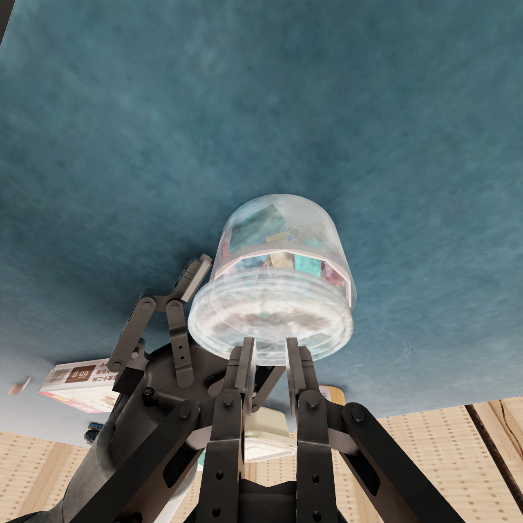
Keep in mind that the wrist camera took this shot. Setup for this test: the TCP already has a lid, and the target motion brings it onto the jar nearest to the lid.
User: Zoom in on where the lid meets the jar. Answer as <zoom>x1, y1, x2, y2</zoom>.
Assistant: <zoom>150, 160, 450, 460</zoom>
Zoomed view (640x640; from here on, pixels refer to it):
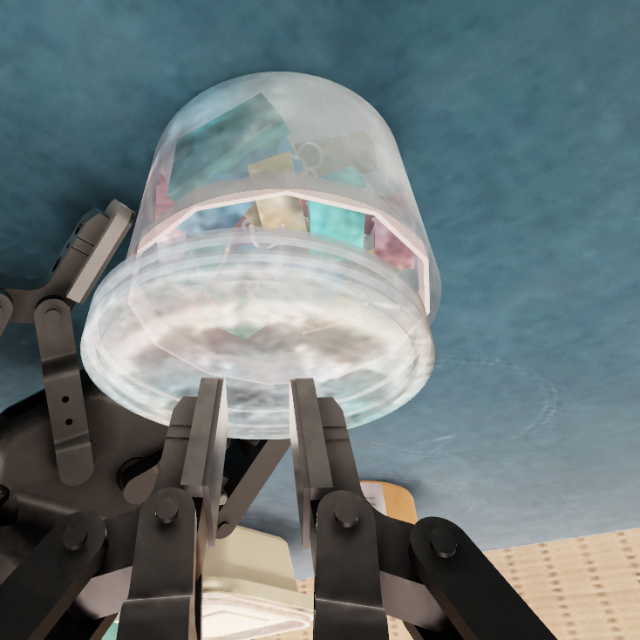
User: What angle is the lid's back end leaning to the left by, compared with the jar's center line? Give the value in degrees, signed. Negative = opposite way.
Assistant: 0
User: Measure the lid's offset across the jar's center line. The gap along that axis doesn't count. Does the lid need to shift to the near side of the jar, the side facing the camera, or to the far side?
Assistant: near
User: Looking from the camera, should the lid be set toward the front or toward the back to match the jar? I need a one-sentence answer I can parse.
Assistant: It should be set toward the front.
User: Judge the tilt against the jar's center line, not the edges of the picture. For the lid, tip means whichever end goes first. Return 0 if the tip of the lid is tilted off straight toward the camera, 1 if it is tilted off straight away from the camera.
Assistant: 0
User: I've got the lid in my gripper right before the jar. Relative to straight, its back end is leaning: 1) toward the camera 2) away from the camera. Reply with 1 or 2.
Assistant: 2
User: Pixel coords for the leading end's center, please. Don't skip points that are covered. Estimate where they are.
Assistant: [255, 337]
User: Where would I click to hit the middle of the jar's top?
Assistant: [279, 306]
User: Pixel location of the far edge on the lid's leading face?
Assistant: [258, 406]
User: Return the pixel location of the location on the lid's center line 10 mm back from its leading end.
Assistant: [255, 367]
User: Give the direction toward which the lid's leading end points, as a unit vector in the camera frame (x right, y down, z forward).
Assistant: [0.03, -0.72, 0.69]
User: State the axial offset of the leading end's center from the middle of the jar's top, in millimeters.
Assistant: 6.9 mm
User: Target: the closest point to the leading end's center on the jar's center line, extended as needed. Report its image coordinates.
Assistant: [280, 324]
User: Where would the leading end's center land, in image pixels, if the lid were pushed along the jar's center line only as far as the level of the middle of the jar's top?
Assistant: [255, 319]
